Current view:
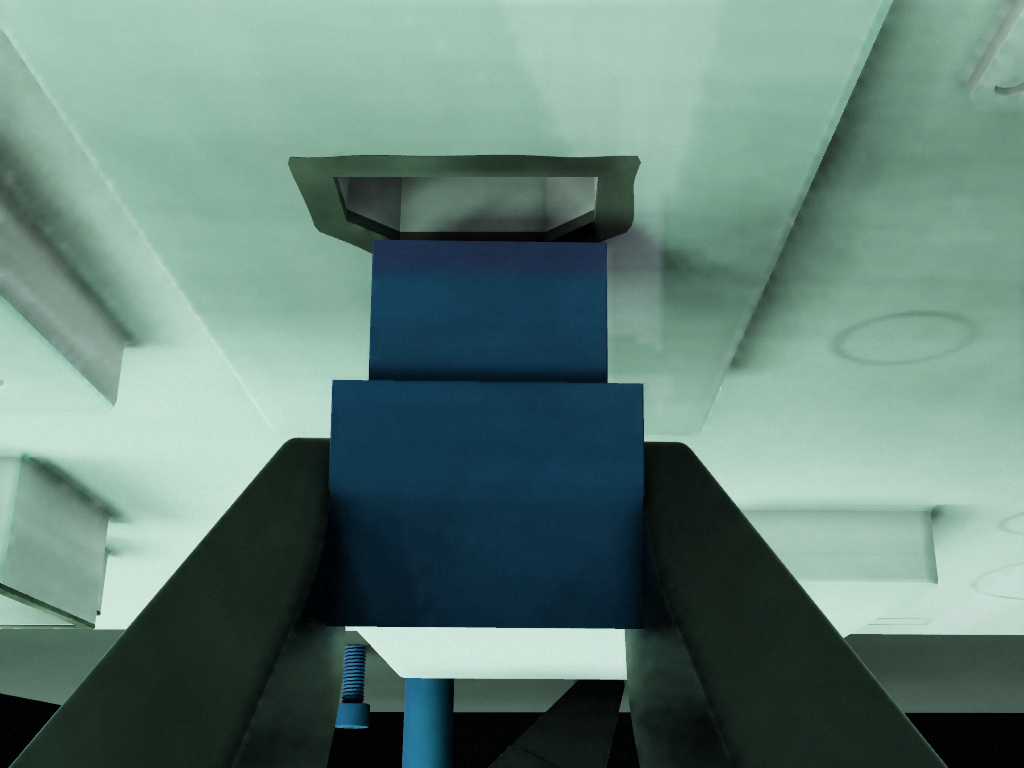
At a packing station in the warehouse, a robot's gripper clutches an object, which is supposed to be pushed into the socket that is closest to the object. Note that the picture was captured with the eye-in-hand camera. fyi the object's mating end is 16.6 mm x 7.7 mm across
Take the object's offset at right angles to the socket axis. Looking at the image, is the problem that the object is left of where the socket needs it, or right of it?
It's right of it.
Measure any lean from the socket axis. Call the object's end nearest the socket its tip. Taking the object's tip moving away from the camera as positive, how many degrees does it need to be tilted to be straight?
10°
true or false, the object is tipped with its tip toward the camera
true
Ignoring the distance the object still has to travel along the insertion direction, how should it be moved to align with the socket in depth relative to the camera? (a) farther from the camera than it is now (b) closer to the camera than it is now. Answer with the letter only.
b
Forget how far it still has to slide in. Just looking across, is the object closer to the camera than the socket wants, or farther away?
farther away
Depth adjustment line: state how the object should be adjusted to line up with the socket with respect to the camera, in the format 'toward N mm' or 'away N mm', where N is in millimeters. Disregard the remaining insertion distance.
toward 1.9 mm
